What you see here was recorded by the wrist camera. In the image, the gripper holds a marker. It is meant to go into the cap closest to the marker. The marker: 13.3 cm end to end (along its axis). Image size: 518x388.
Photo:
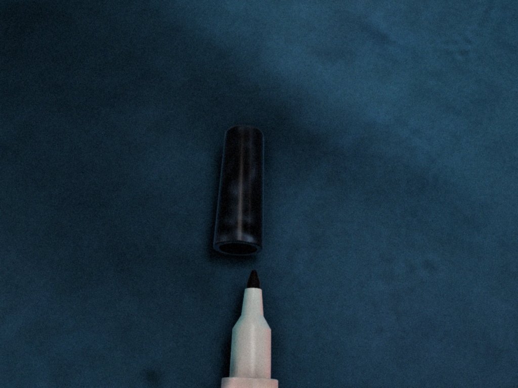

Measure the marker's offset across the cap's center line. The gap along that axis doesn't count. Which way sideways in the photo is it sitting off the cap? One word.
right
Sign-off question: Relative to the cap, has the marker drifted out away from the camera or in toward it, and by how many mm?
In toward the camera, 4.0 mm
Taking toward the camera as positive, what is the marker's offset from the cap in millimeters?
4.0 mm
